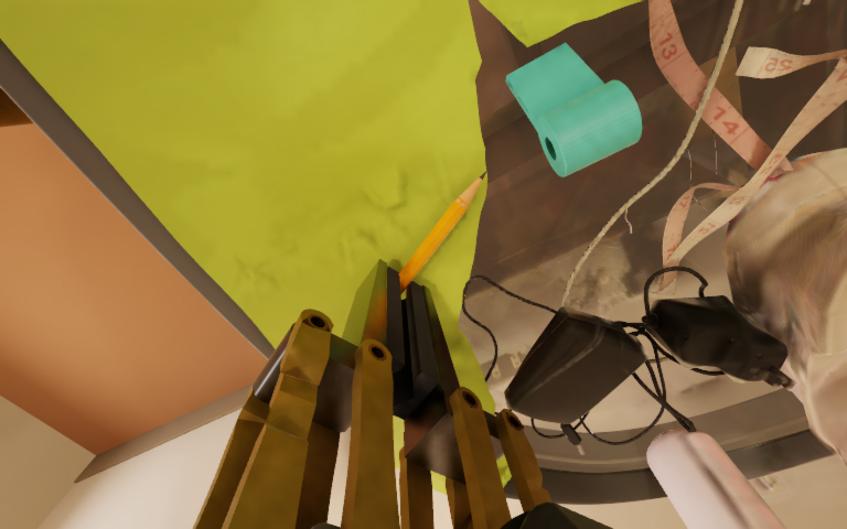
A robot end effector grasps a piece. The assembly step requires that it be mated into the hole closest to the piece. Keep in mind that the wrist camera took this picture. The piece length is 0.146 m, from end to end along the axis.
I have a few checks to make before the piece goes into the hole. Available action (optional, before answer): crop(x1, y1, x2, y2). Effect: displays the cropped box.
crop(400, 70, 610, 280)
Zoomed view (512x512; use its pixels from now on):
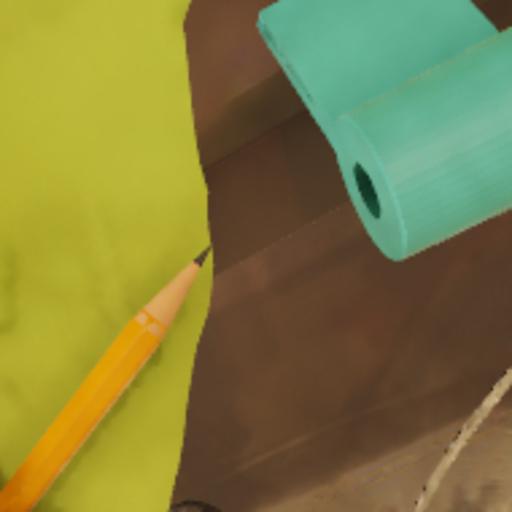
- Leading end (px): (210, 246)
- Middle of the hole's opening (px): (367, 191)
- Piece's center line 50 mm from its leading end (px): (47, 460)
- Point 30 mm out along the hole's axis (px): (204, 272)
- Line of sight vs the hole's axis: 77°
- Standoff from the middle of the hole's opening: 27.1 mm
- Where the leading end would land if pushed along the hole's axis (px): (355, 173)
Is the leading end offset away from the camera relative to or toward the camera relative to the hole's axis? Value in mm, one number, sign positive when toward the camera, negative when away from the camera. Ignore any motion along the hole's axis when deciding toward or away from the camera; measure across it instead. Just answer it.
-2.8
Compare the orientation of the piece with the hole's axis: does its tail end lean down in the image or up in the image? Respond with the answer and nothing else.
Down
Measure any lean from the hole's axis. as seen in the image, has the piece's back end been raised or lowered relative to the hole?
it's been lowered.
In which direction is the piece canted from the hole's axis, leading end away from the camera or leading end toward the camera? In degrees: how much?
Toward, 2°
